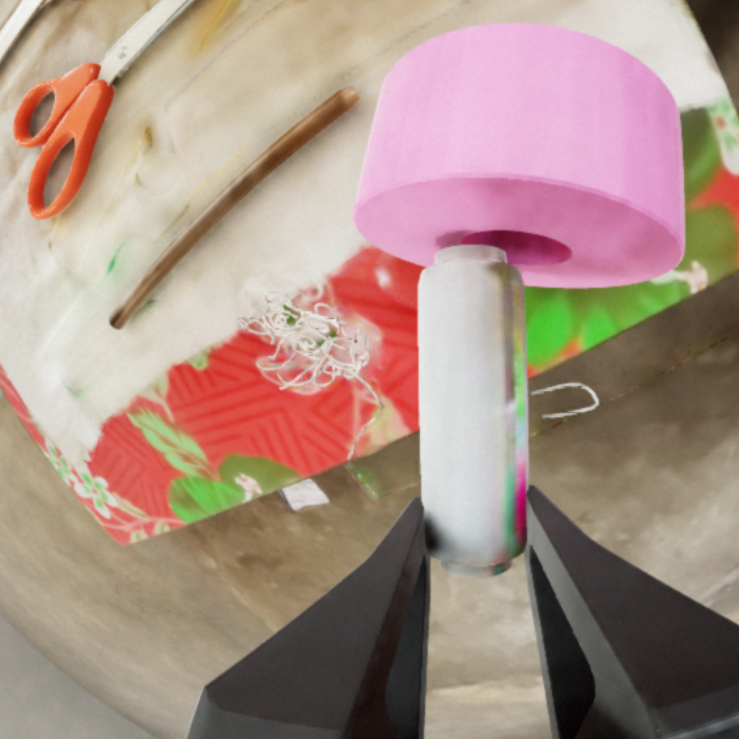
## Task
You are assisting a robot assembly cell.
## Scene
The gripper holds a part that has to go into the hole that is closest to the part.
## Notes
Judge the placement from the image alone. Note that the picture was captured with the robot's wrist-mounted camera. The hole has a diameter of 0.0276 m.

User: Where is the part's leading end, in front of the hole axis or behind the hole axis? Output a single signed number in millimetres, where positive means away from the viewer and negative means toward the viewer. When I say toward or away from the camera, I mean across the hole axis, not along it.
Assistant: +0.6

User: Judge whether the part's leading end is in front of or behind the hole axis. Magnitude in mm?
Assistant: 0.6 mm behind

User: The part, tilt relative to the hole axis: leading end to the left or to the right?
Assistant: Left

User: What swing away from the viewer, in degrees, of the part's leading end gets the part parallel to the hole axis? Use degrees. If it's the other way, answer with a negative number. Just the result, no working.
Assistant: -1

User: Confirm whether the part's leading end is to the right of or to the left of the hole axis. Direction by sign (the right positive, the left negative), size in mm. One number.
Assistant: -11.1

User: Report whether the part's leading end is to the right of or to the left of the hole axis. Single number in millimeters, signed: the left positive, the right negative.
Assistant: +11.1
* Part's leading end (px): (470, 255)
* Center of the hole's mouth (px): (516, 249)
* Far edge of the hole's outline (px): (512, 263)
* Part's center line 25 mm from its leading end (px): (472, 356)
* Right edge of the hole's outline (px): (571, 257)
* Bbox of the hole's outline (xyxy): [461, 230, 572, 265]
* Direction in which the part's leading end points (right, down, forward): [-0.02, -1.00, 0.10]
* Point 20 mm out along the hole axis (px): (507, 329)
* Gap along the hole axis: 2.8 mm
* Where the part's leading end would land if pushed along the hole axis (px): (471, 244)
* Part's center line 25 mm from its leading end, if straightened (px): (457, 356)
